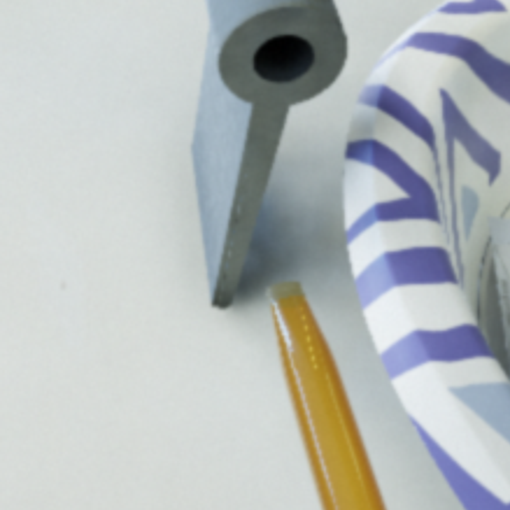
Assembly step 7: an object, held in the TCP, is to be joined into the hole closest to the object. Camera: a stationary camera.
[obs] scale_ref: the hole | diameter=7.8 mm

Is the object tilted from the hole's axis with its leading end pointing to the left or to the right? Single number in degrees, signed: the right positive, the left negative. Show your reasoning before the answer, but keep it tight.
Leading end at (283, 286)
20 mm back along its center line: (339, 464)
If it were straight, that would be at (320, 468)
The difference has a component of 19.2 px to the right
At about 10.93 px/mm, that's 19.2 / 10.93 = 1.8 mm
Its tail end leans asin(1.8 / 20) = 5° that way, so its leading end points to the left
Answer: -5
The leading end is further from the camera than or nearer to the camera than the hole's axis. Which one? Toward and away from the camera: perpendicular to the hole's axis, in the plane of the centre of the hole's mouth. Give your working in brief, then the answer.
Leading end at (283, 286), hole at (283, 59)
Gap along the axis ≈ 27.4 mm
Pushed straight in, it lands at (248, 113)
Its miss has a component of 44.5 px further from the camera
Scale that way ≈ 5.74 px/mm
Offset = 44.5 / 5.74 = 7.8 mm
Answer: further
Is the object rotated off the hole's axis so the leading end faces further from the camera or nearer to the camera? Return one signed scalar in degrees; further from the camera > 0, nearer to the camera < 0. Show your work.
If it were straight, the object would be seen about 55° from end-on
It's seen about 57° from end-on
Its tail end leans 57 - 55 = 2° further from the camera, so its leading end points nearer to the camera
Answer: -2
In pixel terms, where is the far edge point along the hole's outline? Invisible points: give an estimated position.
(288, 81)
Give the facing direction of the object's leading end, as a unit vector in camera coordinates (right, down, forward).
[-0.26, -0.65, 0.72]
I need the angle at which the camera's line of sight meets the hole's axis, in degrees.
41
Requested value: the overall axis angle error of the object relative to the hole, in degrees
5
